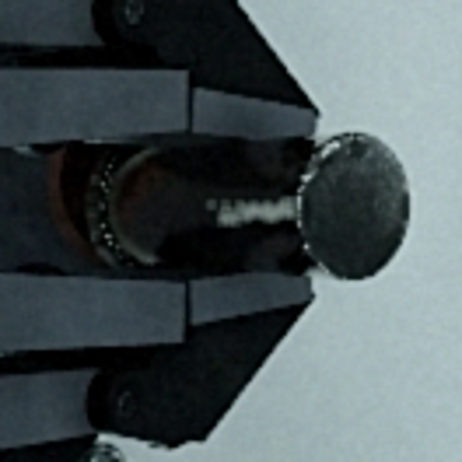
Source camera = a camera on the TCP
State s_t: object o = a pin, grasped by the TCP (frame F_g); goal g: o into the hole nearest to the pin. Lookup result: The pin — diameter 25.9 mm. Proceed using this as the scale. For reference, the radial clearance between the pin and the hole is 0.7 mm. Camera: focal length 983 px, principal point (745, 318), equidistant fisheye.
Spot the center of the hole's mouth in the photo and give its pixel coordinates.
(123, 175)
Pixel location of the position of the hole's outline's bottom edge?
(112, 250)
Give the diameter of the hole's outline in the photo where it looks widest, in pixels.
152 px
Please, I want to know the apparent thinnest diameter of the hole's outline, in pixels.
120 px
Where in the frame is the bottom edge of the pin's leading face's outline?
(136, 276)
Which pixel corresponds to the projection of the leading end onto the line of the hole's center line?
(133, 177)
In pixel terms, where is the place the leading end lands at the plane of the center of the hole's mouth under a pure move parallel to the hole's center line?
(134, 203)
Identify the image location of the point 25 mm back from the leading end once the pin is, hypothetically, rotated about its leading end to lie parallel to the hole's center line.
(223, 218)
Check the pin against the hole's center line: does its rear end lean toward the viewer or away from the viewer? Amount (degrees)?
Toward, 7.0 deg
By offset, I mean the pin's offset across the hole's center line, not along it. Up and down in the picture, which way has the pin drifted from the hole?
Down
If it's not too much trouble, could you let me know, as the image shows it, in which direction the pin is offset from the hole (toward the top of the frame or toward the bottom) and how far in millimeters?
Toward the bottom of the frame, 4.7 mm
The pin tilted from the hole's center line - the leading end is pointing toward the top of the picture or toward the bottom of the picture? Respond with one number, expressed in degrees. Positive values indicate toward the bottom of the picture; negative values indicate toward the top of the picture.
+4.1
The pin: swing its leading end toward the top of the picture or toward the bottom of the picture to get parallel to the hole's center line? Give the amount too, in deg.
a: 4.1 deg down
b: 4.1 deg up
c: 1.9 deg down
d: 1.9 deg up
b
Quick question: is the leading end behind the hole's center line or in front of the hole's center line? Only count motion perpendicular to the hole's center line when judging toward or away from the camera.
Behind
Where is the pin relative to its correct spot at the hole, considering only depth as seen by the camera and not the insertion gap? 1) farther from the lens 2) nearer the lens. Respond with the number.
1
